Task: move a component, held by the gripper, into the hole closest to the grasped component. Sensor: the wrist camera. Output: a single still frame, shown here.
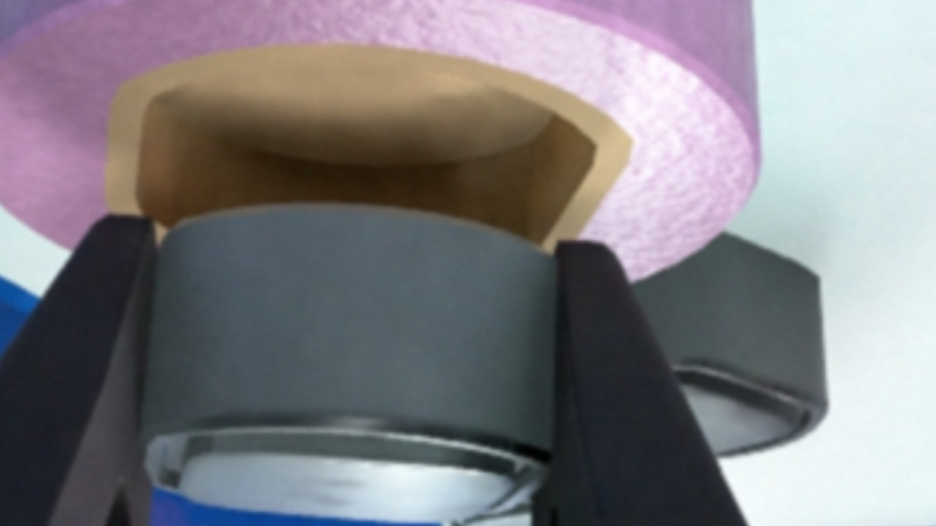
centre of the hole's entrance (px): (356, 181)
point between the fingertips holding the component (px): (352, 291)
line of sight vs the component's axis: 73°
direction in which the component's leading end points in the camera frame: [0.05, -0.93, 0.38]
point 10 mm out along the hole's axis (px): (348, 334)
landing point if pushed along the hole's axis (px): (357, 199)
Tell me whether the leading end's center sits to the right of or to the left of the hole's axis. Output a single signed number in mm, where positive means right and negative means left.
+0.1
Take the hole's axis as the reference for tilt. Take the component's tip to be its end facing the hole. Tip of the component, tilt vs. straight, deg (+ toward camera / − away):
5°
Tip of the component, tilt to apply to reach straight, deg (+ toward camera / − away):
-5°
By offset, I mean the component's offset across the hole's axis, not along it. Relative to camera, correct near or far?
Near
